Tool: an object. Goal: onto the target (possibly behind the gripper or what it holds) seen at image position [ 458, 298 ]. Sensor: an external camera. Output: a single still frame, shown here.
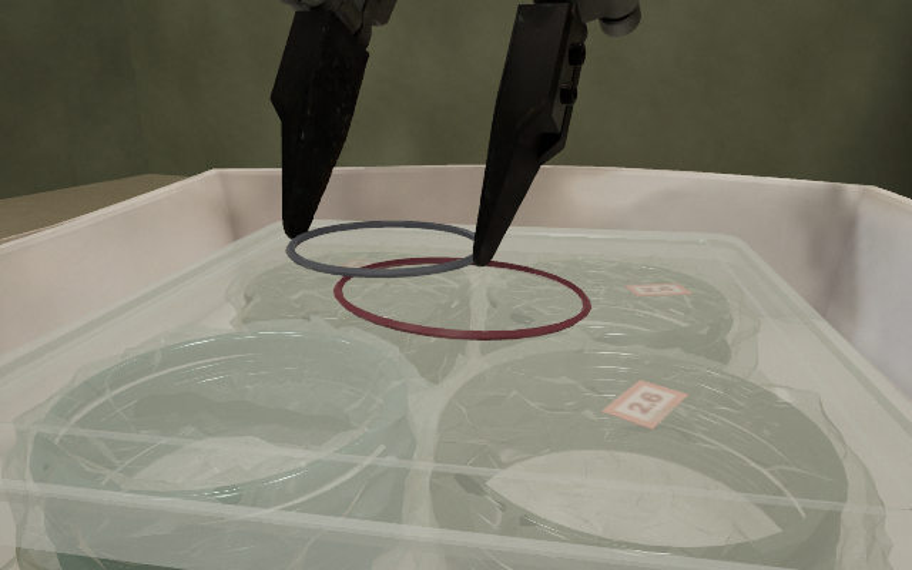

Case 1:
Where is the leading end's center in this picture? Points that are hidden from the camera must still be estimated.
[388, 249]
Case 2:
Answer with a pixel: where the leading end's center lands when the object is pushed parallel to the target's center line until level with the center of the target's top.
[388, 262]
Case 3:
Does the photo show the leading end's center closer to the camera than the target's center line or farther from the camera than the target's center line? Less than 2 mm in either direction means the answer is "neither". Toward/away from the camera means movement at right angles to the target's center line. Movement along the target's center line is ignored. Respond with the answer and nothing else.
farther
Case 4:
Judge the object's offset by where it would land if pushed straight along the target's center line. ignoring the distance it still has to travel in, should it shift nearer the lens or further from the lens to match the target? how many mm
nearer the lens, 29 mm
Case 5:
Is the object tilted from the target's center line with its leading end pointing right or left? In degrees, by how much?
left, 0.8 deg
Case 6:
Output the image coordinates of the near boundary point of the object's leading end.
[383, 278]
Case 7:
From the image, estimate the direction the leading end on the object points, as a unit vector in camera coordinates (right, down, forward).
[-0.01, 0.95, 0.31]
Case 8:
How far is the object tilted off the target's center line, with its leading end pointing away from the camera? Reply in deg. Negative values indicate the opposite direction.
-0.3
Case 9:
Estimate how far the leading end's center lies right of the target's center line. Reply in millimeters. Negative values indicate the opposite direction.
-16
